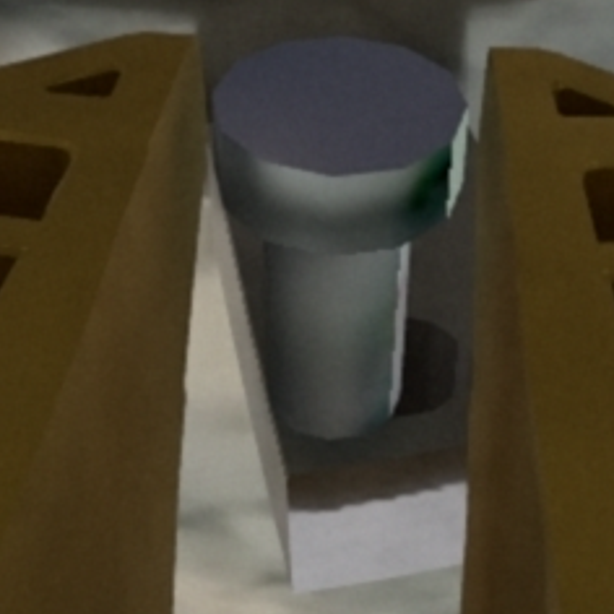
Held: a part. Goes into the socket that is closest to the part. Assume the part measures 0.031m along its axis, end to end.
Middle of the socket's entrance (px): [395, 364]
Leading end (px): [332, 392]
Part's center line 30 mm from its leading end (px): [339, 112]
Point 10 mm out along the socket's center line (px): [398, 288]
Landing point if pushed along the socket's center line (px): [332, 407]
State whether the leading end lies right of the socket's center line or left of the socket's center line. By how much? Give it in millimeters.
Left, 5 mm
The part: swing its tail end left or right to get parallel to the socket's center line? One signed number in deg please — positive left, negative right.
1
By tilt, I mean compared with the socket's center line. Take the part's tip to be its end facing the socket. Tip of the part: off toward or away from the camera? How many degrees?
Toward, 2°
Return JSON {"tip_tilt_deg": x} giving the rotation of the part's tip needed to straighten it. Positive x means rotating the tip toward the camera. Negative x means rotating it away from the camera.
{"tip_tilt_deg": -2}
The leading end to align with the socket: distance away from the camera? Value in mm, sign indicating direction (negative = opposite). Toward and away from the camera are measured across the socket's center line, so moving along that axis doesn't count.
5
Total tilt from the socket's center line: 3°
